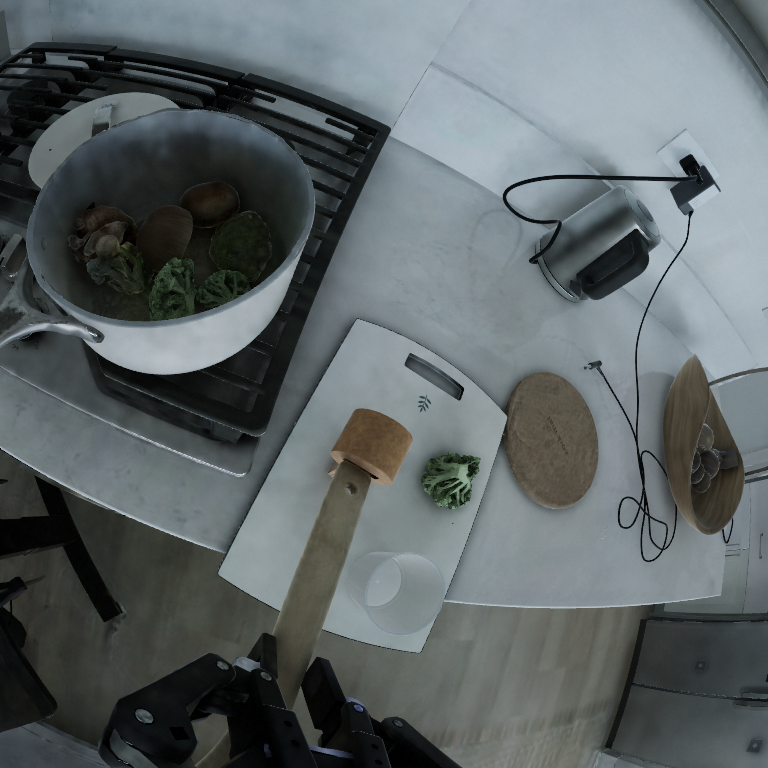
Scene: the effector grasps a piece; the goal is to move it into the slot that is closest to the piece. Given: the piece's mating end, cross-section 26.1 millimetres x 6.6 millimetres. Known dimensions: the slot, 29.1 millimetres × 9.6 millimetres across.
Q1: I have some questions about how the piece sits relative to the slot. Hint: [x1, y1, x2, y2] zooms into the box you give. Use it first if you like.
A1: [260, 410, 420, 570]
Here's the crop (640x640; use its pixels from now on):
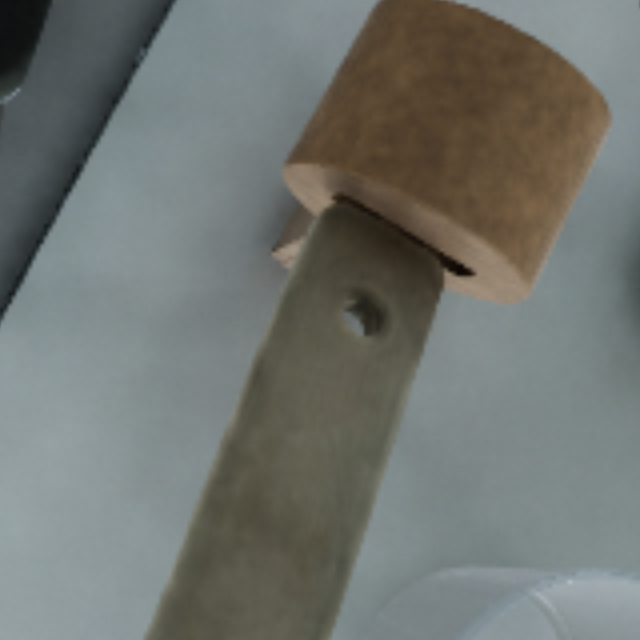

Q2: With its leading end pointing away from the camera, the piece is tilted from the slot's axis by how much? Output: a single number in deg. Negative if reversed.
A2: +23

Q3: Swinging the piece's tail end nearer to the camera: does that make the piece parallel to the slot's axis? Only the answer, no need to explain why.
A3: no

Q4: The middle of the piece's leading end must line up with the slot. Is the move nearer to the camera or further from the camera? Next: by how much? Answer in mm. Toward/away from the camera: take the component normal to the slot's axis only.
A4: Hard to tell from this view: somewhere between 5 mm nearer and 8 mm further. I'd look again from closer, or from another side.

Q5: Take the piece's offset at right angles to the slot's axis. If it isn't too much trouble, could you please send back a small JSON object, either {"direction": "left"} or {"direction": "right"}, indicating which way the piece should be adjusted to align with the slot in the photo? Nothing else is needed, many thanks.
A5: {"direction": "right"}

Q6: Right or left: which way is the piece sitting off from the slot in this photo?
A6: left

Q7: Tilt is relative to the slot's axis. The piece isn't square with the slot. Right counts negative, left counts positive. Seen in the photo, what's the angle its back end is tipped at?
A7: -6°

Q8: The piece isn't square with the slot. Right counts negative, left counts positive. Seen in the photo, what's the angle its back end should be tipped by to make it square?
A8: 6°

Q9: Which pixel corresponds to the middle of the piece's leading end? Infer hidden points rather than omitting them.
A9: [386, 232]

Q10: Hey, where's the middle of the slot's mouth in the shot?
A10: [403, 236]

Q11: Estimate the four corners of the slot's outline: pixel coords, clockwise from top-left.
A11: [326, 197], [342, 191], [480, 275], [460, 278]

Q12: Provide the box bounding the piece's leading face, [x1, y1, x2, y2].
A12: [330, 196, 441, 266]

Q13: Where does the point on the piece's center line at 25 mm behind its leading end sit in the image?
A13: [345, 345]

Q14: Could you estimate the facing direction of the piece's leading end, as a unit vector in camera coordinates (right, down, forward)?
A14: [0.23, -0.60, 0.77]

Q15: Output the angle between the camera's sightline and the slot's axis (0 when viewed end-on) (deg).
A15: 76

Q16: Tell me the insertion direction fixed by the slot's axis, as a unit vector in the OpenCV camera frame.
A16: [0.43, -0.78, 0.45]

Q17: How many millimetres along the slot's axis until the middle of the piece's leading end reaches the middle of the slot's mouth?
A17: 2 mm

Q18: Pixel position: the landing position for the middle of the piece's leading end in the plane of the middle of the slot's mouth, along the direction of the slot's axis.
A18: [391, 222]

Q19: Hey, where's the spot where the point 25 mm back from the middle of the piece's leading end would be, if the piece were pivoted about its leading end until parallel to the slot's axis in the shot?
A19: [319, 356]

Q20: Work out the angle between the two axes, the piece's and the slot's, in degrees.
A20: 24
